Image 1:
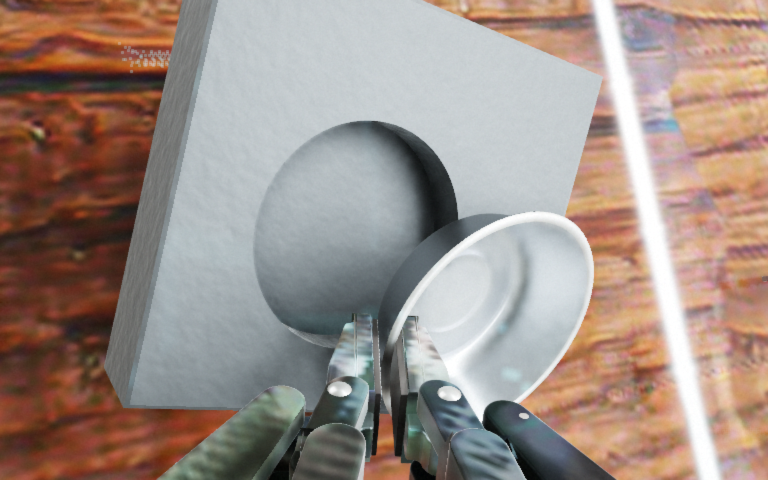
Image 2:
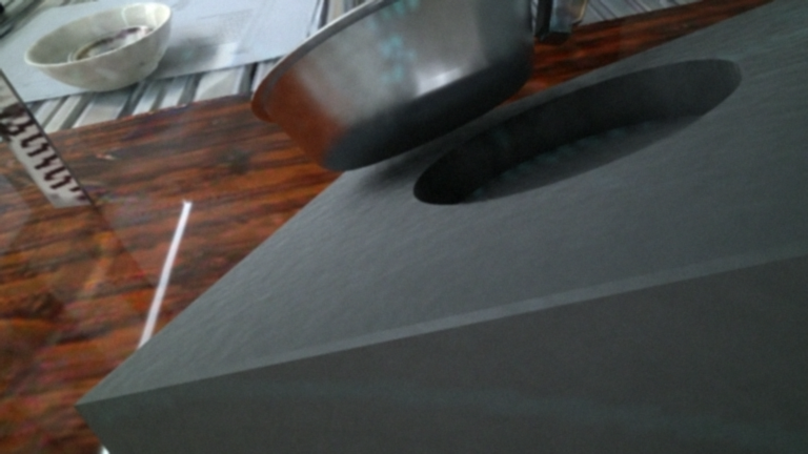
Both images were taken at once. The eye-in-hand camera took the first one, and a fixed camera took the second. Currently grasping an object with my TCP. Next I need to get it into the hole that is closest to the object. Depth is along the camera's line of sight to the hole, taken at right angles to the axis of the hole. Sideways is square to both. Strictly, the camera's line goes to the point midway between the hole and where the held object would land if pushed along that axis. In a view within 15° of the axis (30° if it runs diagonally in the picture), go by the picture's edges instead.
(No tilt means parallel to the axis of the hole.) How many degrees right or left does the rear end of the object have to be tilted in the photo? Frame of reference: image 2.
2.1° right.
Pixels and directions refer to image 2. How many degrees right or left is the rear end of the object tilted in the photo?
2.1° left.
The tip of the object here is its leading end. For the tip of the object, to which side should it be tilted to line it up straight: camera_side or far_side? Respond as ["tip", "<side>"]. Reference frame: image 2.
["tip", "far_side"]
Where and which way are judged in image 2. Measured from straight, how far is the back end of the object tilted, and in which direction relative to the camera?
15.5°, away from the camera
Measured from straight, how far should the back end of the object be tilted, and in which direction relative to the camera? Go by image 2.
15.5°, toward the camera
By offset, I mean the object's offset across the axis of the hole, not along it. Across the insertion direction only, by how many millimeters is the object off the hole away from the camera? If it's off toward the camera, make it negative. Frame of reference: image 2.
+18.8 mm
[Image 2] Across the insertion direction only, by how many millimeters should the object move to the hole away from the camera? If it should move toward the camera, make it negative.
-18.8 mm
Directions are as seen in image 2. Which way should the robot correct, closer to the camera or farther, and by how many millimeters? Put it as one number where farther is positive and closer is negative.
-18.8 mm
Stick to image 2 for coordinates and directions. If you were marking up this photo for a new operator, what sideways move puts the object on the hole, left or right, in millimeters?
Right, 27.4 mm
